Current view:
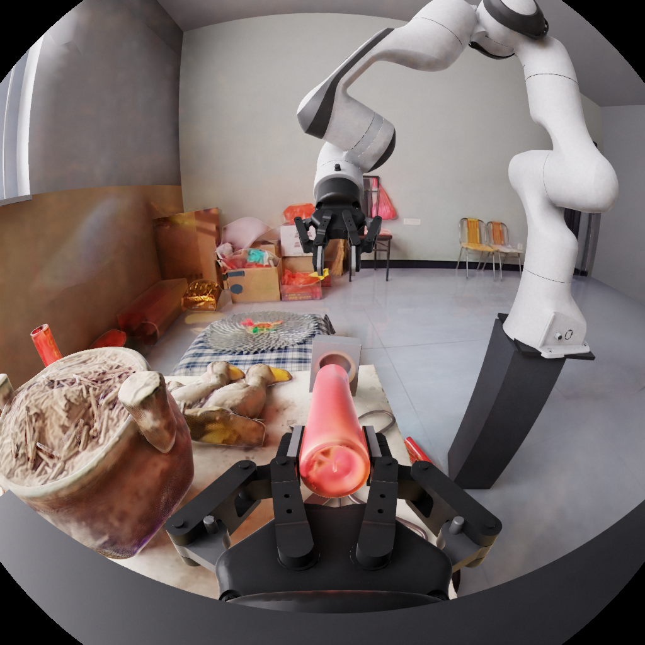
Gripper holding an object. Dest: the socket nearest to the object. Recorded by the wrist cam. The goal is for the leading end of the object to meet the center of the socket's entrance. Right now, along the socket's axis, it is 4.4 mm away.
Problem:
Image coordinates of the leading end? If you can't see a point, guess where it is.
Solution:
(332, 379)
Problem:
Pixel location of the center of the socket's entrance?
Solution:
(334, 369)
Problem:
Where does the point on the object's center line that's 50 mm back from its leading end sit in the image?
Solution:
(333, 391)
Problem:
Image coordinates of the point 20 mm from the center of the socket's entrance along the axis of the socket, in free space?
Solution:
(334, 375)
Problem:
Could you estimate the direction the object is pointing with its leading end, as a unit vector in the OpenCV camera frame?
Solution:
[0.02, -0.05, 1.00]
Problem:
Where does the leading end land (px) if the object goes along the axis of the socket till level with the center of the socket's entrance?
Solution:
(332, 378)
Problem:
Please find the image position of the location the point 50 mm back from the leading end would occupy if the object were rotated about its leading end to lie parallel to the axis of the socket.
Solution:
(330, 396)
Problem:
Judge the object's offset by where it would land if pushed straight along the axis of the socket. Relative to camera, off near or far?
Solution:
Far
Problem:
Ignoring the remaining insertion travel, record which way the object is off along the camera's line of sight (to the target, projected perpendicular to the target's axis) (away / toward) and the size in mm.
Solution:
Away, 10.6 mm
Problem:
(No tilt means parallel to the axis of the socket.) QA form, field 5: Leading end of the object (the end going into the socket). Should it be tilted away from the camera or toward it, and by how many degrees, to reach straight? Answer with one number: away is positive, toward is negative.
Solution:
-6.3°
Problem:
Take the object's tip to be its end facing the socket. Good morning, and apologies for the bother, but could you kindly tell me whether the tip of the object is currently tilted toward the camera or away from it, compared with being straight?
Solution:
Away
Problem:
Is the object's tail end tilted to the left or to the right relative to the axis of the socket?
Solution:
Right
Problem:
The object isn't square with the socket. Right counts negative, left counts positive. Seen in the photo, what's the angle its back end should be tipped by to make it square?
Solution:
2.5°
